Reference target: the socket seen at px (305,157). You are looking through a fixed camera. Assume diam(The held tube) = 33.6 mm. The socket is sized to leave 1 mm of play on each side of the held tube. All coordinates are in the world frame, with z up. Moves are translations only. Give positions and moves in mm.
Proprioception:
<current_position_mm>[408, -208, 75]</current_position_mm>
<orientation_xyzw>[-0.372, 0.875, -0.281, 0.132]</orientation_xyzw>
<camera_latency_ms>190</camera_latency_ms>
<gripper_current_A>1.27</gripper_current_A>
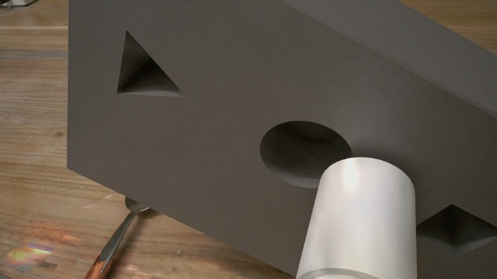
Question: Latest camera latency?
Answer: 190 ms

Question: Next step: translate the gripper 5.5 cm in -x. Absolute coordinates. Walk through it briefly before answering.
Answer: Now at [408, -208, 75]
Move by [-55, 0, 0]
x: 408 - 55 = 353
y: -208 + 0 = -208
z: 75 + 0 = 75
Final answer: [353, -208, 75]
